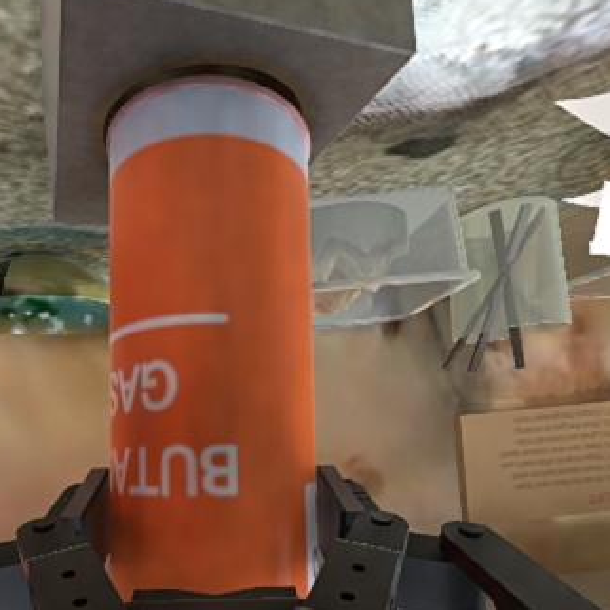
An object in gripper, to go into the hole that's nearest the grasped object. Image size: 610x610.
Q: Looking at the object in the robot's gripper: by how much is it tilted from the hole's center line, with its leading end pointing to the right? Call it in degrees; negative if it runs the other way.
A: +4.4

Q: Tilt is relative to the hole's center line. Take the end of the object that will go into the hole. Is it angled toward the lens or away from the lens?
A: Away from the lens

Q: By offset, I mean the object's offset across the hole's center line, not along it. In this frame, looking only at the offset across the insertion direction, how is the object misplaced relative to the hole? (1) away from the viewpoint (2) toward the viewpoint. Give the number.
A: 2

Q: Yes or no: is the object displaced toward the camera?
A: Yes

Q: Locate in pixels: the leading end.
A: [209, 153]

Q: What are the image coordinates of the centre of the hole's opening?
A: [203, 139]

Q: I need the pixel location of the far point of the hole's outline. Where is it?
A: [208, 188]

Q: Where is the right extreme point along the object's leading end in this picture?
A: [308, 150]

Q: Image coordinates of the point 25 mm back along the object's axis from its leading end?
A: [210, 227]

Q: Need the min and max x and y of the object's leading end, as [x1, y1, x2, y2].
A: [107, 72, 309, 206]

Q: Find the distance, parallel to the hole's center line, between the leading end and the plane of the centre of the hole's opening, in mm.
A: 7 mm

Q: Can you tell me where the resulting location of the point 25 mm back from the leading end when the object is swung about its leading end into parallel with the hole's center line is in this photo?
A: [216, 229]
